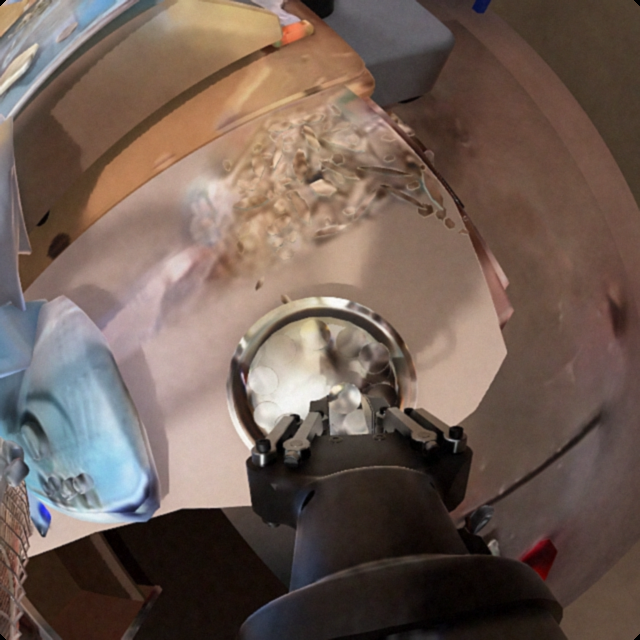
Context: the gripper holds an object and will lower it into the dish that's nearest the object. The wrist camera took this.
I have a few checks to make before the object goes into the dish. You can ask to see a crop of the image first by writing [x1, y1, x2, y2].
[90, 210, 480, 600]
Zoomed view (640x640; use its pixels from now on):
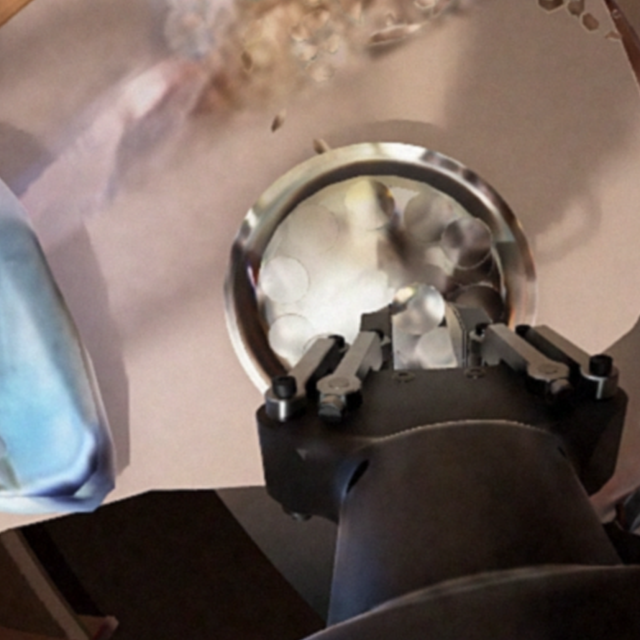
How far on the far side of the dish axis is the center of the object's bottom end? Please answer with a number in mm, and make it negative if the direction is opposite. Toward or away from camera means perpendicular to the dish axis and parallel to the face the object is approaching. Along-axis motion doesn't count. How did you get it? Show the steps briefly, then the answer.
Leading end at [417, 308], dish at [380, 305]
Gap along the axis ≈ 1.5 mm
Pushed straight in, it lands at [417, 307]
Its miss has a component of 8.6 px further from the camera
Scale that way ≈ 2.08 px/mm
Offset = 8.6 / 2.08 = 4.1 mm
Answer: 4.1
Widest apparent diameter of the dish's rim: 293 px
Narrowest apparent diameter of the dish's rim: 280 px
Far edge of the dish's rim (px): [403, 434]
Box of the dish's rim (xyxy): [234, 153, 527, 436]
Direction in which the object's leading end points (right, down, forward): [0.00, -0.06, 1.00]
